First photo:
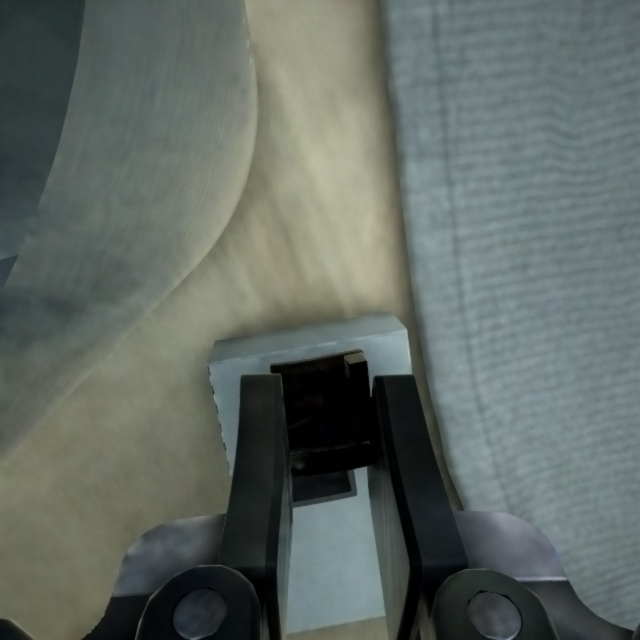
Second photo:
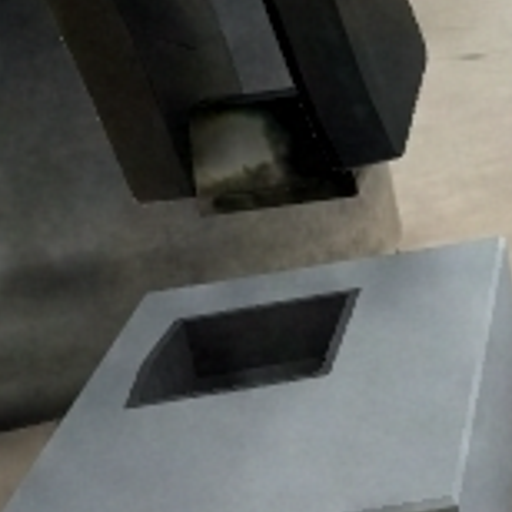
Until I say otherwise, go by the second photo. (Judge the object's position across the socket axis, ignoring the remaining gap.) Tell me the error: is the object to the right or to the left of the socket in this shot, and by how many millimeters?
To the right, 8.8 millimeters

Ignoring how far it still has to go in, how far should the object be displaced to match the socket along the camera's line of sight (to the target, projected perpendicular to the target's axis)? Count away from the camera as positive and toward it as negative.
-13.1 mm

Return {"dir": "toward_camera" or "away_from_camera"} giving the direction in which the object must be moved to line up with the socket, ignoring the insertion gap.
{"dir": "toward_camera"}

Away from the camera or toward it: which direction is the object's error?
Away from the camera.
